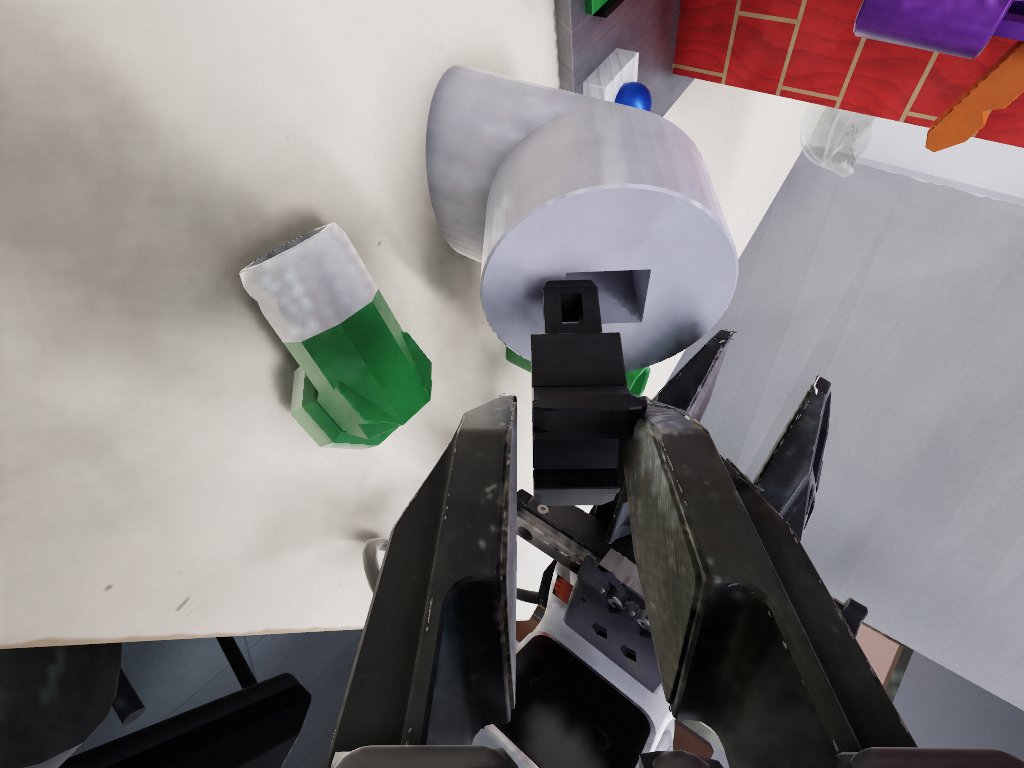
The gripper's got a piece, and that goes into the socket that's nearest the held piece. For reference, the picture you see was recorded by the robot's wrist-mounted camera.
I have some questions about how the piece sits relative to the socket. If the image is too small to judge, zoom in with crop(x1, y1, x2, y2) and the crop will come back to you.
crop(370, 170, 750, 550)
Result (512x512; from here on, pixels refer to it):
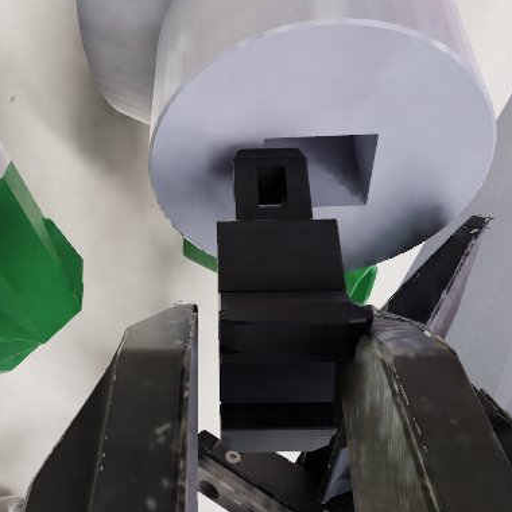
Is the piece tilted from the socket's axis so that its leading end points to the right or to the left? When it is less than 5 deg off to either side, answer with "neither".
neither
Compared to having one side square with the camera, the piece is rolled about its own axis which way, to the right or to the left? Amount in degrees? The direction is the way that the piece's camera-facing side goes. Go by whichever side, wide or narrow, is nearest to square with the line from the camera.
right, 6 deg
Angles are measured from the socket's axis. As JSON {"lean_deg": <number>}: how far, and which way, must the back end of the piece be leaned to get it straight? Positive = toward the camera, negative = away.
{"lean_deg": 5}
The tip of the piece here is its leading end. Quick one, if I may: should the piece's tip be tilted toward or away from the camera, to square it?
Away
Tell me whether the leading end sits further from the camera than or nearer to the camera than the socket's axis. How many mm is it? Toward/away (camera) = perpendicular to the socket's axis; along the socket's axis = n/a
nearer, 5.3 mm
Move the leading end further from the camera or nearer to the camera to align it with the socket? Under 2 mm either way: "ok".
further
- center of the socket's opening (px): [317, 173]
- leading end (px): [267, 163]
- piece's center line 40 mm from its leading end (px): [282, 374]
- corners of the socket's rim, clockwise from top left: [263, 138], [378, 133], [366, 205], [262, 208]
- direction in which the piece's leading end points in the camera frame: [0.00, -0.85, 0.53]
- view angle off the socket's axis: 44 deg
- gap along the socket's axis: 1.7 mm
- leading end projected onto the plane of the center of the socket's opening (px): [267, 156]
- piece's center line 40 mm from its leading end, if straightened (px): [278, 362]
